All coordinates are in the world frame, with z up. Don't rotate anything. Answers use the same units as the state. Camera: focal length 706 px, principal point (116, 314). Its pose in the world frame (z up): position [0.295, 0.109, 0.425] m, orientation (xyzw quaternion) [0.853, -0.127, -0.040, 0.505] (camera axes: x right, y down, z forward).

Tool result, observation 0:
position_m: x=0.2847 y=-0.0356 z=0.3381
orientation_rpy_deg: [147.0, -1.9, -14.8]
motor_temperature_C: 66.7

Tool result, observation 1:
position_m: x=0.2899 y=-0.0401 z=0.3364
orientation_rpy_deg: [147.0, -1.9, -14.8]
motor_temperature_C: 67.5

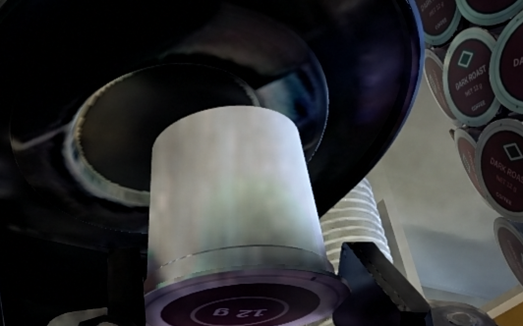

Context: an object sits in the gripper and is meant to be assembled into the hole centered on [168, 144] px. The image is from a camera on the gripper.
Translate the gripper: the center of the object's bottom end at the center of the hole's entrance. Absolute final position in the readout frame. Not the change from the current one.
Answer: x=0.2754 y=-0.0445 z=0.3281

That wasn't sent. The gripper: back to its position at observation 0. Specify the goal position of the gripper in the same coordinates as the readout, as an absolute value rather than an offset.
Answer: x=0.2847 y=-0.0356 z=0.3381
